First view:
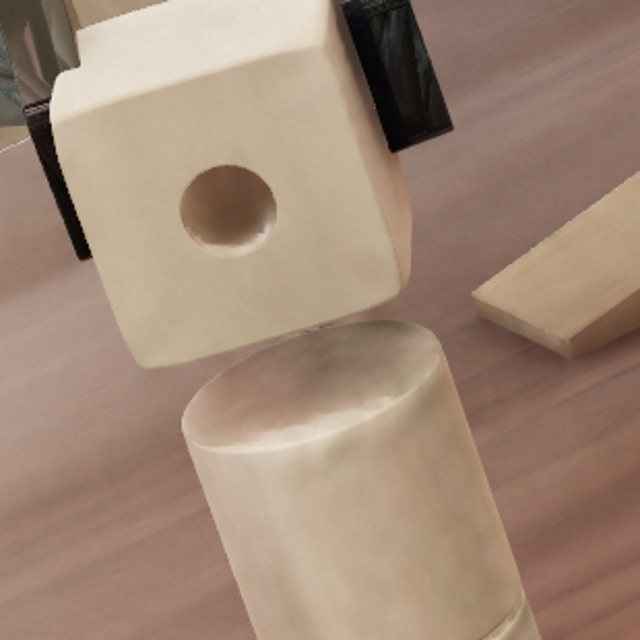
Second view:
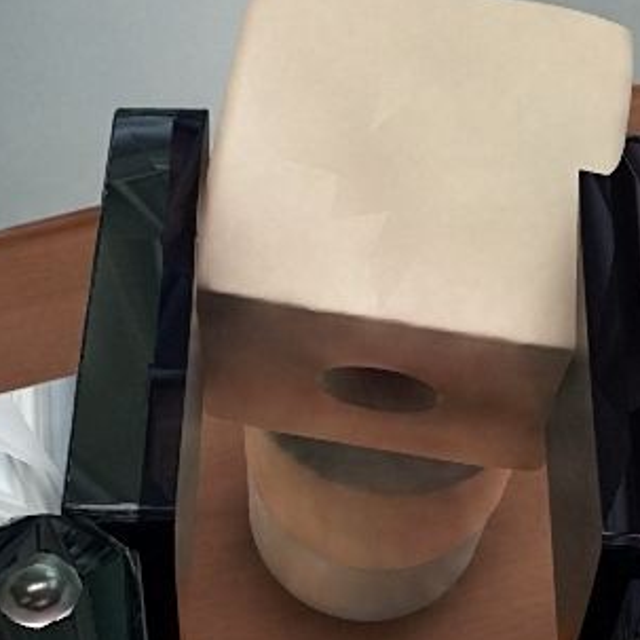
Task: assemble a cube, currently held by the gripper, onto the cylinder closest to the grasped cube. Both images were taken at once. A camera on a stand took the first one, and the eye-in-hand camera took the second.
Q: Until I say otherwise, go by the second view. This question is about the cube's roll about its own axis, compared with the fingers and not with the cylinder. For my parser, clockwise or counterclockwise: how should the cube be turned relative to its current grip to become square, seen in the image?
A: counterclockwise
